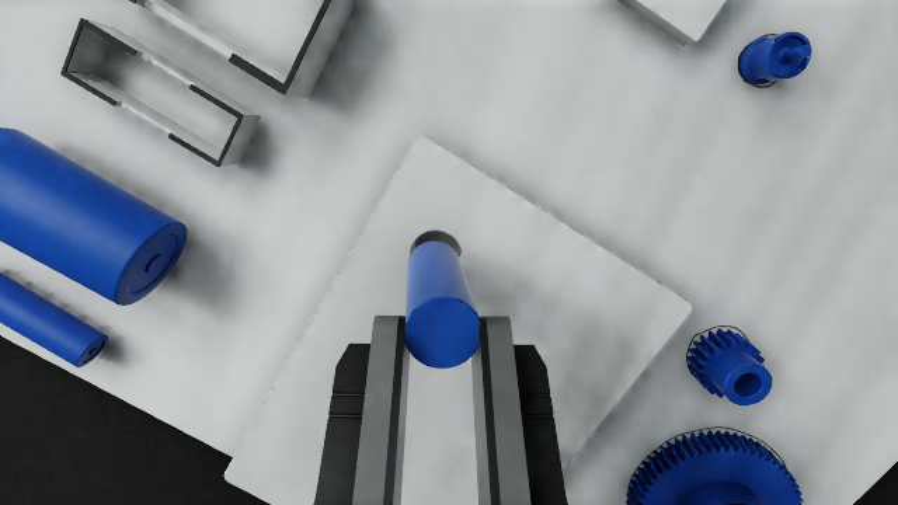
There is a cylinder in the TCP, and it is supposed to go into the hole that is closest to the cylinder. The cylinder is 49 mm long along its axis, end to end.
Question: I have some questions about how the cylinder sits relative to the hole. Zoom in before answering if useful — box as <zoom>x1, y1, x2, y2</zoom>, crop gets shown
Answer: <zoom>330, 200, 510, 380</zoom>
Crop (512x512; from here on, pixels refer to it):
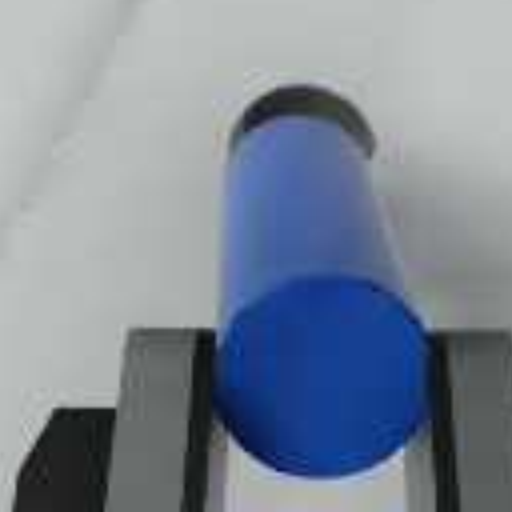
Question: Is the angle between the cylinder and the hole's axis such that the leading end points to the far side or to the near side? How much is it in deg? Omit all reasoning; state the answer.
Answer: 2 deg to the far side
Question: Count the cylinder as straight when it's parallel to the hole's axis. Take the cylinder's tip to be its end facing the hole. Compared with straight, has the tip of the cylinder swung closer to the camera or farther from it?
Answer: farther
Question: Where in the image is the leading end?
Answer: (296, 187)
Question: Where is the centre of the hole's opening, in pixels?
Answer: (303, 157)
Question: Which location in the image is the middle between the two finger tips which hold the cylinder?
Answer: (319, 466)
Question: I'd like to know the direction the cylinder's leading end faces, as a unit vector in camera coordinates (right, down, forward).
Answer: [-0.07, -0.25, 0.96]
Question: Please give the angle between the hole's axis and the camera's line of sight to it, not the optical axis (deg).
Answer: 16
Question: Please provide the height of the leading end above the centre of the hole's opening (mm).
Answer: 12.1
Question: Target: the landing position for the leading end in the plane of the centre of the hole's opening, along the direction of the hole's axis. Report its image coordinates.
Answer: (304, 157)
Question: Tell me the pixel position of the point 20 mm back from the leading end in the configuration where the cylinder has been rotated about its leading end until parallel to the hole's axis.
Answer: (280, 248)
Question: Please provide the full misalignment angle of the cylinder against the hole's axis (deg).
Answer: 7
